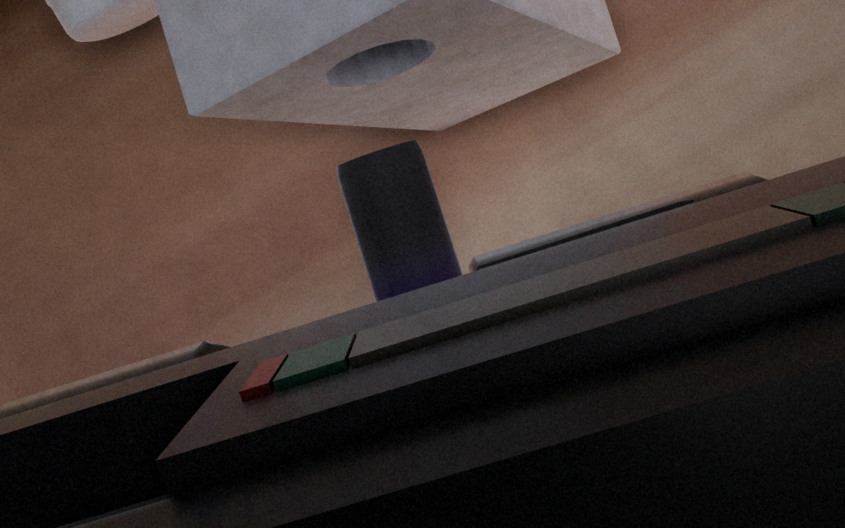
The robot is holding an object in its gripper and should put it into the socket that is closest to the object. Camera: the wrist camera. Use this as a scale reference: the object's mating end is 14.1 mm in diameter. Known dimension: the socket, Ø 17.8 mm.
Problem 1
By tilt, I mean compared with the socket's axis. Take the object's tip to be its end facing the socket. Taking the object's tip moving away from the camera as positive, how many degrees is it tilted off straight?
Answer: -7°
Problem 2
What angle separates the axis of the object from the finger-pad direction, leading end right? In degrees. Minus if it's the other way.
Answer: -1
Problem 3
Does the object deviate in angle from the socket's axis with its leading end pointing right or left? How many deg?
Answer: 1° left
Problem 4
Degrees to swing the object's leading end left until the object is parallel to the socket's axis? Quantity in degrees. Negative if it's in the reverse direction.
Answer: -1
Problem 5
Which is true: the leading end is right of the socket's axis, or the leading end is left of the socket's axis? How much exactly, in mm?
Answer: 5 mm left
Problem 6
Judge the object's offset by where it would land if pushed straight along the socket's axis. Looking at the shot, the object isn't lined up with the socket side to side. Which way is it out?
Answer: Left
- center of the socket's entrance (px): (380, 64)
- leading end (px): (376, 153)
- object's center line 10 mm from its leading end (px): (397, 215)
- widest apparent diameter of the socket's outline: 116 px
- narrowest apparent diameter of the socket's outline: 34 px
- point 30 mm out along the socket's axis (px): (437, 247)
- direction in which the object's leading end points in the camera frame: [-0.32, -0.95, -0.08]
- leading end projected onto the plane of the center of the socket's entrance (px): (351, 72)
